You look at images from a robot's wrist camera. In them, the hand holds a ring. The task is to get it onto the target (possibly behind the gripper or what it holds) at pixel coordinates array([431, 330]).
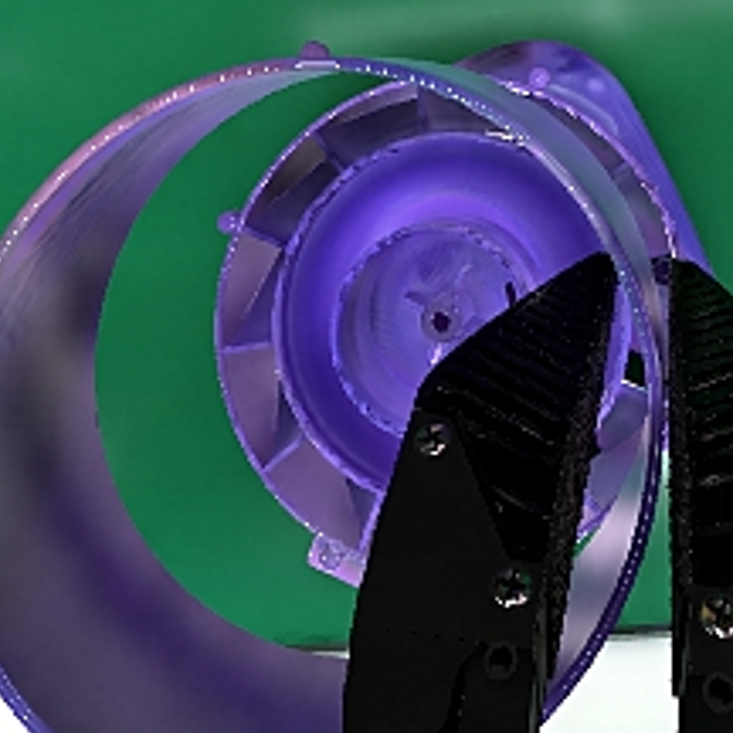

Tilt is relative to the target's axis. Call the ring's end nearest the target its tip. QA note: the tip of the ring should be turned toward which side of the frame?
Right
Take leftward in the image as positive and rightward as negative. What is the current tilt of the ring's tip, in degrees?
4°
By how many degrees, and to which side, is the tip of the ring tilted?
4° to the left
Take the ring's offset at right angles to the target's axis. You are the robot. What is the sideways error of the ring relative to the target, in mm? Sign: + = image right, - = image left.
-8.2 mm
